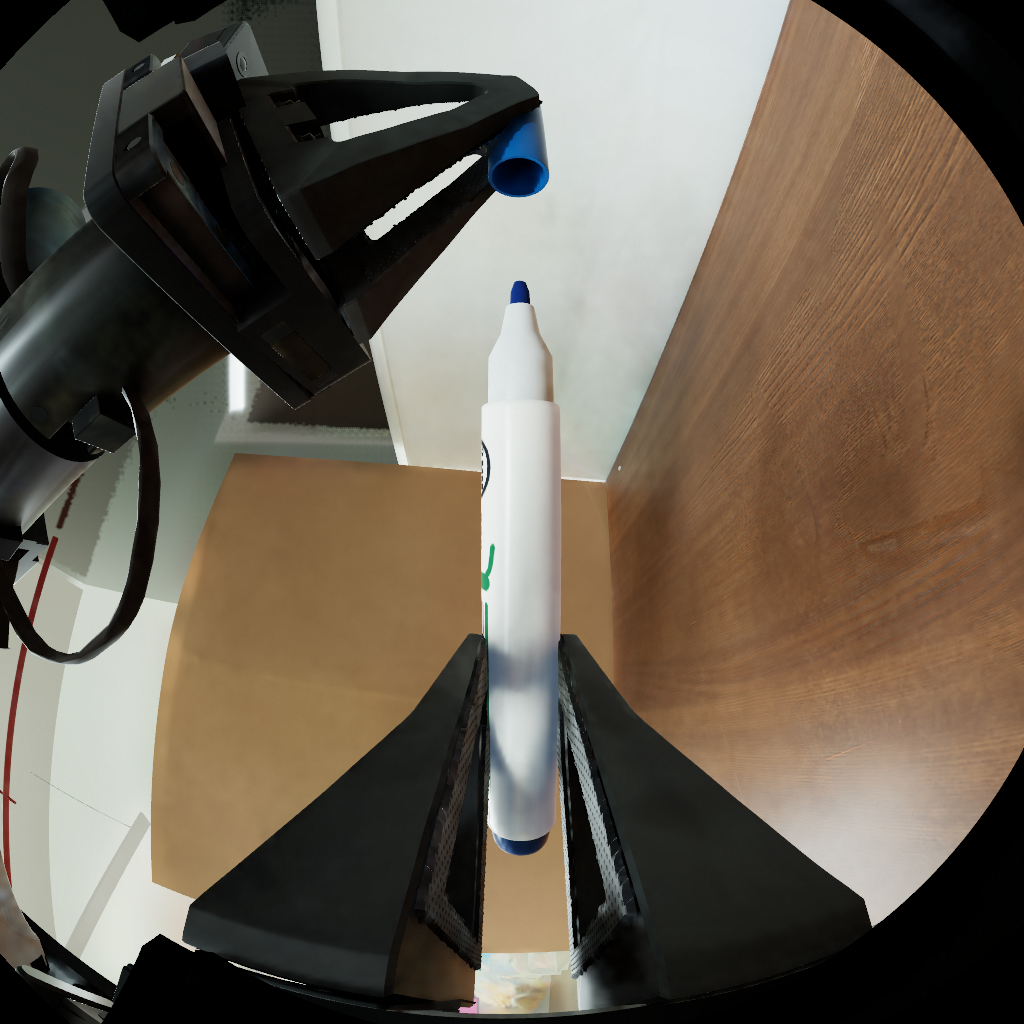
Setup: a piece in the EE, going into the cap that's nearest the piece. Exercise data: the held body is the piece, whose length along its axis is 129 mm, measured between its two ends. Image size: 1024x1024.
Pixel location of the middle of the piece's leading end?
x=519, y=280
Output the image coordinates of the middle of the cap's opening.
x=518, y=177
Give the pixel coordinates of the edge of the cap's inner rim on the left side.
x=491, y=178
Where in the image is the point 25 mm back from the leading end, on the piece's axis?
x=520, y=394
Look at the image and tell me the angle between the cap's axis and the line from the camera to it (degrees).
41
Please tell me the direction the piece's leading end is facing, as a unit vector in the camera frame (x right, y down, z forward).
[0.00, -1.00, -0.05]
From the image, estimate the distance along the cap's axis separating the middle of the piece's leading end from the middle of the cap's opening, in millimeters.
36
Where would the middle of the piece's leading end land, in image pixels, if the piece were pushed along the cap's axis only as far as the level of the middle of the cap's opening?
x=517, y=172
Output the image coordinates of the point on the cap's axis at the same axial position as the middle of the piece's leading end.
x=521, y=284
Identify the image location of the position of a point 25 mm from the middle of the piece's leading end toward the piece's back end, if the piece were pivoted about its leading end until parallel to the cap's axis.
x=521, y=387
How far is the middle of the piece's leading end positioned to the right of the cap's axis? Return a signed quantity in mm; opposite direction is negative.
0
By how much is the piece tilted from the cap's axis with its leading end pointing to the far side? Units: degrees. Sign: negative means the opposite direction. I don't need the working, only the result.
-11
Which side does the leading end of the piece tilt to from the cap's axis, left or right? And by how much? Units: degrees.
1° right
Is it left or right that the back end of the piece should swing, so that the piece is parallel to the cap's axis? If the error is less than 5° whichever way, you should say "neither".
neither
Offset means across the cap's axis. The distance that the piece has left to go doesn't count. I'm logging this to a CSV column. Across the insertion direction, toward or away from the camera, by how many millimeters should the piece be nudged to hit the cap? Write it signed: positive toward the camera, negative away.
-2
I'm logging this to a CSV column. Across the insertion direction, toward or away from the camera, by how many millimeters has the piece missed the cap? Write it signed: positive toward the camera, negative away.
2
